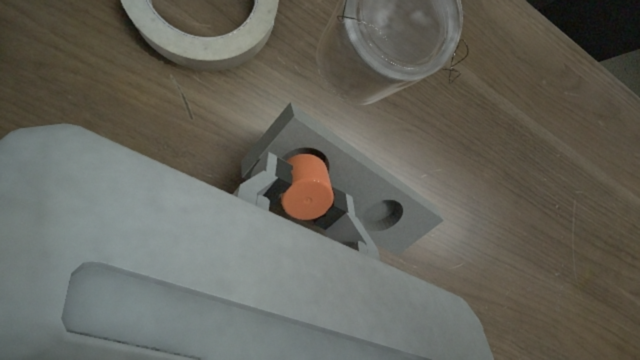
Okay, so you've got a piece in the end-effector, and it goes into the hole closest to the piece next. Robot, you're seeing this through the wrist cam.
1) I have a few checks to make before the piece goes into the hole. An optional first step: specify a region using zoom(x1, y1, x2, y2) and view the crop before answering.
zoom(230, 120, 350, 240)
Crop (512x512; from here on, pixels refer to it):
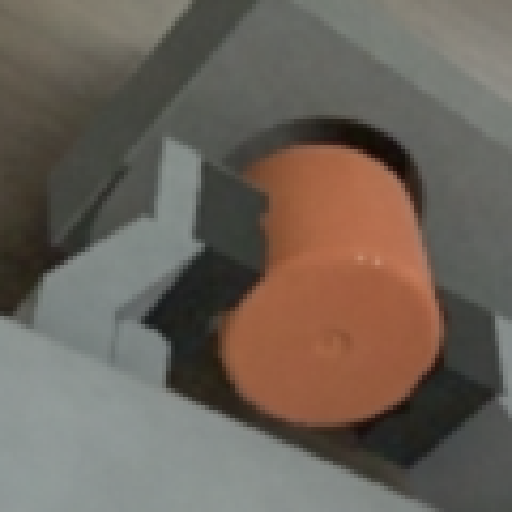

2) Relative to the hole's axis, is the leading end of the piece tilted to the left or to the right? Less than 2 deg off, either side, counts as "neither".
Right

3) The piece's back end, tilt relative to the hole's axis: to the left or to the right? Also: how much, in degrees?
Left, 3 deg

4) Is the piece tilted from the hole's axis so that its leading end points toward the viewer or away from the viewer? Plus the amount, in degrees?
Away, 5 deg

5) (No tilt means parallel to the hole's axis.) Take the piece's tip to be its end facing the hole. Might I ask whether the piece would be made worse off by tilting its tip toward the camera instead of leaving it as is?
No

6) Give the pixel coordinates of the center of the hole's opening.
(312, 214)

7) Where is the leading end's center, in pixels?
(315, 231)

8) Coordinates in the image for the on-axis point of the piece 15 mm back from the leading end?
(325, 298)

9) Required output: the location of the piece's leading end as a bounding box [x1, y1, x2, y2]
[214, 144, 414, 311]

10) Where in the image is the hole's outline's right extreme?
(423, 185)

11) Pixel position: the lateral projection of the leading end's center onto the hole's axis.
(317, 232)

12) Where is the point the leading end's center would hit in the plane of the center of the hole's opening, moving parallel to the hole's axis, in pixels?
(310, 213)
